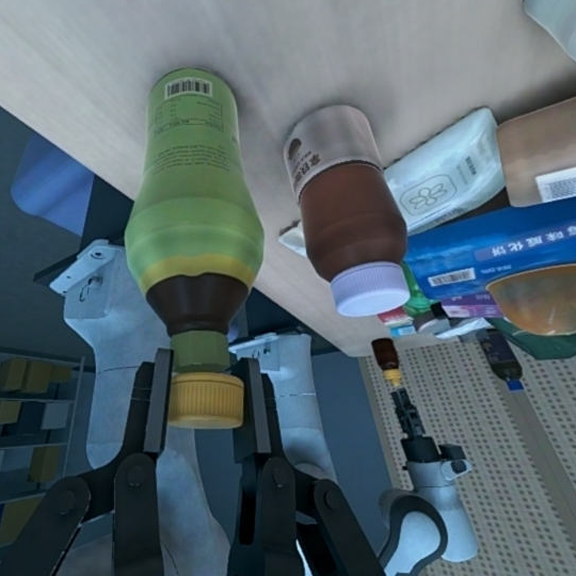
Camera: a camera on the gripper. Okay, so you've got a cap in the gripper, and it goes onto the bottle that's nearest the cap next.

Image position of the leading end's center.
[205, 381]
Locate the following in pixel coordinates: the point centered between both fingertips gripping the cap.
[204, 375]
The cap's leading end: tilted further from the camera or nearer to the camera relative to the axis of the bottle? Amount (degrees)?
further, 5 degrees
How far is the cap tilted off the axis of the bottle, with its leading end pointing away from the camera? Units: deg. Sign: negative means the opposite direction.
5
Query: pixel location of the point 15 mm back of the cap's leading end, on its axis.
[203, 421]
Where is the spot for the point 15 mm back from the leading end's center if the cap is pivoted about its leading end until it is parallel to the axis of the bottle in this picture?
[206, 421]
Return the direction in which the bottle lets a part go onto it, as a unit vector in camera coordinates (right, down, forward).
[-0.06, -0.88, 0.48]
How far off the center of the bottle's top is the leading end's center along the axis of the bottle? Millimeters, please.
5 mm
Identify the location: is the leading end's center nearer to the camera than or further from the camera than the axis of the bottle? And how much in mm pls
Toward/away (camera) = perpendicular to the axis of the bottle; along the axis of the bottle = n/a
Unclear from this view: somewhere between 8 mm nearer and 3 mm further. A closer look or another angle would help.
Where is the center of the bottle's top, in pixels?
[199, 369]
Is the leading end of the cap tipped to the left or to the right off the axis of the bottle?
right
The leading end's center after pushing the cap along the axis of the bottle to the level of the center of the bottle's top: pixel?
[205, 368]
